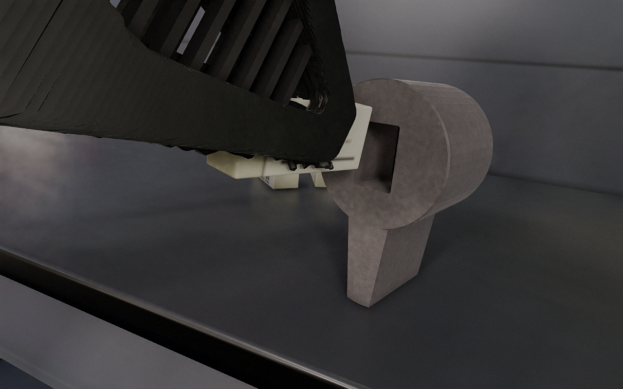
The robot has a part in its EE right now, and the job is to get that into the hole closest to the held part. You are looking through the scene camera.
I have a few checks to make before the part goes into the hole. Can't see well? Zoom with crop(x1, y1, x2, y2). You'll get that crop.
crop(310, 30, 520, 240)
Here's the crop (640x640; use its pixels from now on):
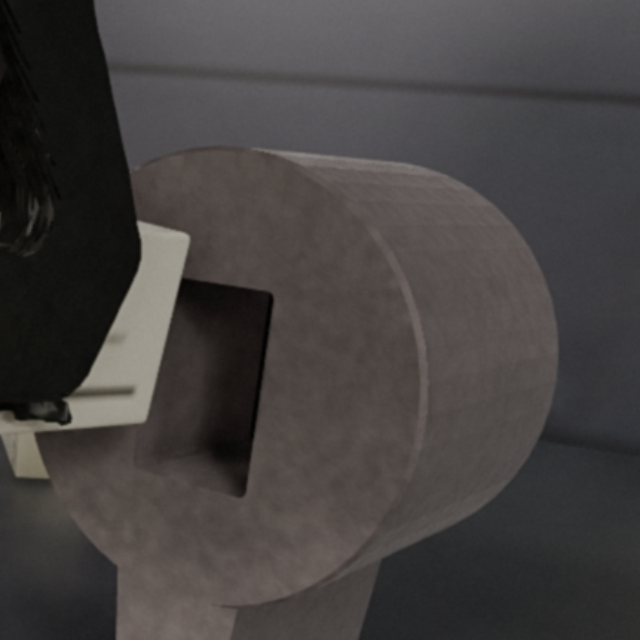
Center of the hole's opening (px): [199, 385]
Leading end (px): [123, 316]
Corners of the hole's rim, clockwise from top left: [154, 273], [274, 292], [245, 499], [132, 467]
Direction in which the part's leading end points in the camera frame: [0.67, -0.10, 0.74]
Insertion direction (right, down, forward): [0.66, -0.17, 0.73]
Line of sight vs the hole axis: 32.6°
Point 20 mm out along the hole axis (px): [69, 408]
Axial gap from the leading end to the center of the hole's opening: 8.4 mm
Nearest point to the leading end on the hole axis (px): [149, 394]

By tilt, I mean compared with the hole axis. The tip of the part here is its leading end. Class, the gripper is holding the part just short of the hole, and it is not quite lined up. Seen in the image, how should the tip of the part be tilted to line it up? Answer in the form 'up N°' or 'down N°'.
up 4.1°

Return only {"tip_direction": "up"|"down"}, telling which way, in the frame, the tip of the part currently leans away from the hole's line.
{"tip_direction": "down"}

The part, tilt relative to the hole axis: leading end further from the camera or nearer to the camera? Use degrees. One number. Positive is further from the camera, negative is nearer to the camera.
-0.3

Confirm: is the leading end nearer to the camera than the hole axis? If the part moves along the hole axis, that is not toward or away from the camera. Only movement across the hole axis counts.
No

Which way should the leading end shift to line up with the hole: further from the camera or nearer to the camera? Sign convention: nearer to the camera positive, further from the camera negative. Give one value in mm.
+1.8

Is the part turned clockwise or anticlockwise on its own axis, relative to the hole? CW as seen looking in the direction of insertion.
Clockwise

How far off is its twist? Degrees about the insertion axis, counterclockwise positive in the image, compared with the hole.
-5.7

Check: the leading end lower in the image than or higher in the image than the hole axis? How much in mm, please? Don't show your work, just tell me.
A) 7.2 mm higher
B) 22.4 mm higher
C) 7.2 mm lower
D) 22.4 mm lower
A

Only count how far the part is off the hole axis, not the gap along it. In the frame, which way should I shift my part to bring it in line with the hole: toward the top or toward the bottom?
bottom
